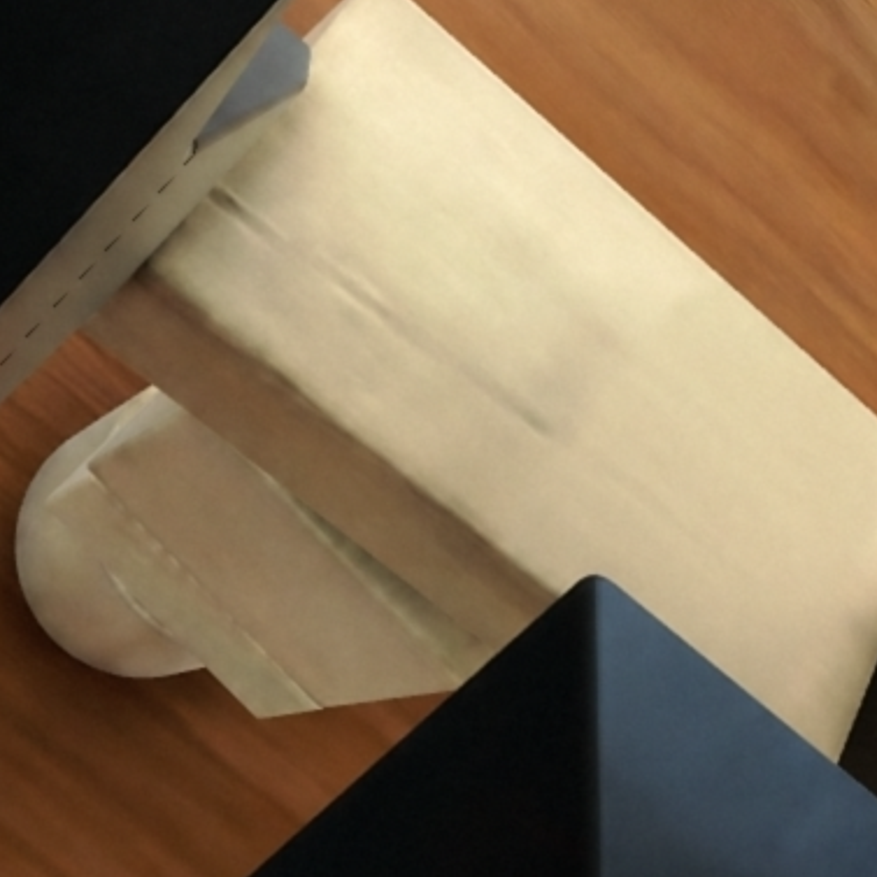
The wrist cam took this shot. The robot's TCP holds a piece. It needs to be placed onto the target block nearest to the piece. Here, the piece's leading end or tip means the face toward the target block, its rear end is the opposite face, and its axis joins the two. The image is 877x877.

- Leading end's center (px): (499,429)
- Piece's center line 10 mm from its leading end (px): (568,401)
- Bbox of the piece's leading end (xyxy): [72, 44, 835, 815]
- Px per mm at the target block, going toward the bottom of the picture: 12.9
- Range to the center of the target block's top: 13.6 cm
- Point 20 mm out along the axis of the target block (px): (593,357)
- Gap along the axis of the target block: 2.3 mm
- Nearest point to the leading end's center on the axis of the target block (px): (469,408)
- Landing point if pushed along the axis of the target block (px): (485,435)
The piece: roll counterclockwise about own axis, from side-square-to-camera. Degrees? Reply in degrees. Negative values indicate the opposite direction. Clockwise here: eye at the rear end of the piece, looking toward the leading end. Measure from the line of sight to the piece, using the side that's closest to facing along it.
+33
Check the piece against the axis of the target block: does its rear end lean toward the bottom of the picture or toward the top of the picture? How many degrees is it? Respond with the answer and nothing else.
Up, 1 degree
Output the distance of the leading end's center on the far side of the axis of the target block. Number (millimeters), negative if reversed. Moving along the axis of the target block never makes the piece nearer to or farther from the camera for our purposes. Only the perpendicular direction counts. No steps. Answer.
+1.8
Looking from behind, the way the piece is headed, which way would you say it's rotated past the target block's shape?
Counterclockwise.
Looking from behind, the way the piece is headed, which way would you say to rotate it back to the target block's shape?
Clockwise.
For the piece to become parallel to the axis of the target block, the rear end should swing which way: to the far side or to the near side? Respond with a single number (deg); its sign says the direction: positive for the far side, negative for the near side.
-1
